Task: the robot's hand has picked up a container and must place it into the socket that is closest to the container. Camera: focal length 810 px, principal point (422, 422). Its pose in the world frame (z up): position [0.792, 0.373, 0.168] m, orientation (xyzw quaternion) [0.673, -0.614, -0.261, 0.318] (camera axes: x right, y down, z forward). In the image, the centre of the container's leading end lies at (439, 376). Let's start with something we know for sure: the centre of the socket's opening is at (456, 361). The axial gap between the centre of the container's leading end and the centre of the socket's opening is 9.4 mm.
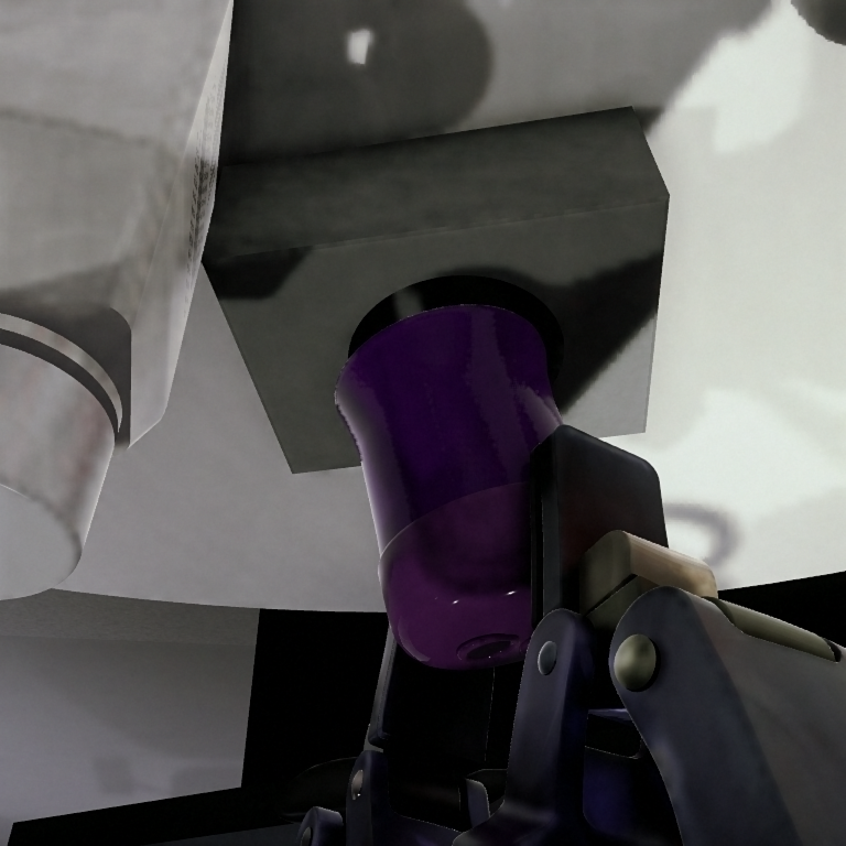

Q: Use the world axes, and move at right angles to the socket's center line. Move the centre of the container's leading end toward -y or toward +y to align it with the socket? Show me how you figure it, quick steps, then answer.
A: Move to the right ≈ 4.0 mm, along [0.19, -0.98, 0.00]
Move away from the viewer ≈ 5.2 mm, along [-0.98, -0.19, 0.00]
y: 4.0 × -0.98 + 5.2 × -0.19 = -4.9 mm
Answer: -y

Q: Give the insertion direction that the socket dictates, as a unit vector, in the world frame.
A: [0.00, 0.00, -1.00]

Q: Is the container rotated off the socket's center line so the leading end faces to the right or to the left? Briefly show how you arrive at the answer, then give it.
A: Leading end at (439, 376)
50 mm back along its center line: (507, 588)
If it were straight, that would be at (454, 578)
The difference has a component of 52.6 px to the right
At about 5.58 px/mm, that's 52.6 / 5.58 = 9.4 mm
Its tail end leans asin(9.4 / 50) = 11° that way, so its leading end points to the left
Answer: Left

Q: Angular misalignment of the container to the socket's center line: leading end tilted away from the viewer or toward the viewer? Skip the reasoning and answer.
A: Toward

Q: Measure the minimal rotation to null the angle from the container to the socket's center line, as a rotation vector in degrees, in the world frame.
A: [-12, 6, 0]

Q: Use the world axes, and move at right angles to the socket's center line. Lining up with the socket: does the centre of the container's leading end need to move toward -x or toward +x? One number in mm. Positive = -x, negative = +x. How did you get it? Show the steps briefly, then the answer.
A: Move to the right ≈ 4.0 mm, along [0.19, -0.98, 0.00]
Move away from the viewer ≈ 5.2 mm, along [-0.98, -0.19, 0.00]
x: 4.0 × 0.19 + 5.2 × -0.98 = -4.3 mm
Answer: 4.3

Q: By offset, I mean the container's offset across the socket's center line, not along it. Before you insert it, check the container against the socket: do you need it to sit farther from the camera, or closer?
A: Farther
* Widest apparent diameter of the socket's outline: 216 px
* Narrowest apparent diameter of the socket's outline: 156 px
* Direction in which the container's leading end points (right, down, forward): [-0.24, -0.81, 0.54]
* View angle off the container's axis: 55°
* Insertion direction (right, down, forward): [-0.04, -0.75, 0.66]
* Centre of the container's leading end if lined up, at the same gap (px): (458, 391)
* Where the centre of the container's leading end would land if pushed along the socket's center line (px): (437, 346)
